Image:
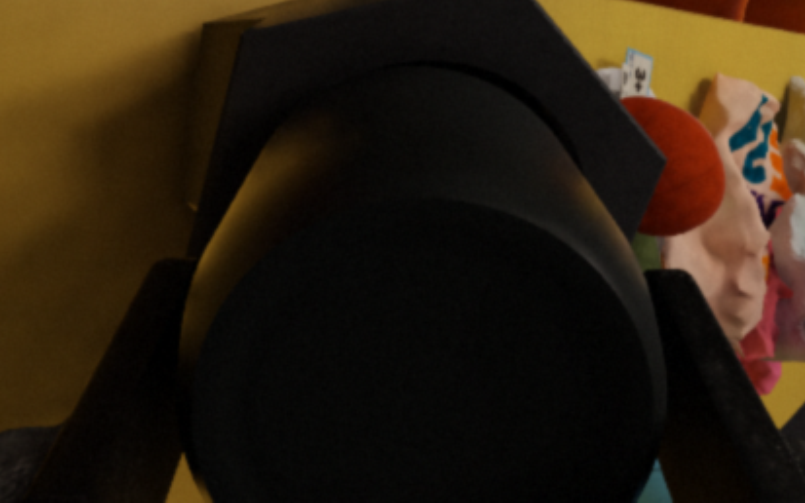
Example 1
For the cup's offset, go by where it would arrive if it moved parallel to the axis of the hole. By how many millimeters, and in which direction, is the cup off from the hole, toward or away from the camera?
0.9 mm toward the camera
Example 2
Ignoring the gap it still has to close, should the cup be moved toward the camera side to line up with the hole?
No
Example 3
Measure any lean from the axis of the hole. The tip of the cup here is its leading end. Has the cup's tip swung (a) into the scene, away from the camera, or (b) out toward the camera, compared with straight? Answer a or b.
a
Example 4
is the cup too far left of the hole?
yes
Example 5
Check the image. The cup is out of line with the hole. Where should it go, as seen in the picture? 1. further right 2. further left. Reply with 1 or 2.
1
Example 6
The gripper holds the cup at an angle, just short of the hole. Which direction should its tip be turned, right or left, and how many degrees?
Left, 3 degrees
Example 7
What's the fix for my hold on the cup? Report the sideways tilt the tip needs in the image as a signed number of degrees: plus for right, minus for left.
-3°
